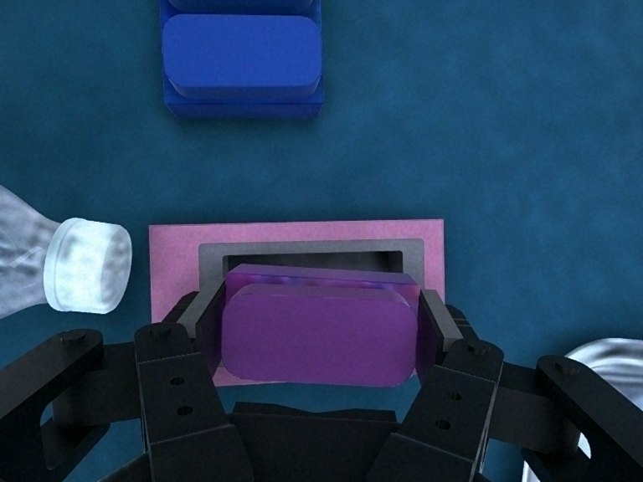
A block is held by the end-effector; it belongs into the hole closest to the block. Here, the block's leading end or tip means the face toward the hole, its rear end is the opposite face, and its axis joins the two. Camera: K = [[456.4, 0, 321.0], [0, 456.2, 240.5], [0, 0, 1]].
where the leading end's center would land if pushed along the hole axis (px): [320, 307]

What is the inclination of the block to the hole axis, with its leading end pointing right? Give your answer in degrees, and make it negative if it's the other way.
7.0

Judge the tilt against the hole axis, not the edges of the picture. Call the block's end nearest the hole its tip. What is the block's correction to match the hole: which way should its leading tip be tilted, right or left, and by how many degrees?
Left, 7.0 degrees

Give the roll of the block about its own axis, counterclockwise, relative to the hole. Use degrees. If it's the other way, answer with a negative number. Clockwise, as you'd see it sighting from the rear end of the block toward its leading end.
-4.5
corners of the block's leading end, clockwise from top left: [239, 263], [409, 273], [403, 356], [236, 345]
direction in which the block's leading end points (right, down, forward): [0.01, -0.10, 1.00]

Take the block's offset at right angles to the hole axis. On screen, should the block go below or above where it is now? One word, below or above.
above
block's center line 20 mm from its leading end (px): [321, 325]
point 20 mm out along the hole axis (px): [321, 310]

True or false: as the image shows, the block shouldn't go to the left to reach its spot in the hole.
False

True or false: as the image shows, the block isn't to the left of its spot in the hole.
True

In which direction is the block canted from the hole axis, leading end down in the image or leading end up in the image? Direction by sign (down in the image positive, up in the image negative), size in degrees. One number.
-4.4

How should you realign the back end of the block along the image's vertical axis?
Tilt it up
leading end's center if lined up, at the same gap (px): [316, 303]
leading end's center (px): [322, 309]
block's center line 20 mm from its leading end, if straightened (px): [329, 320]
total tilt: 8.3°
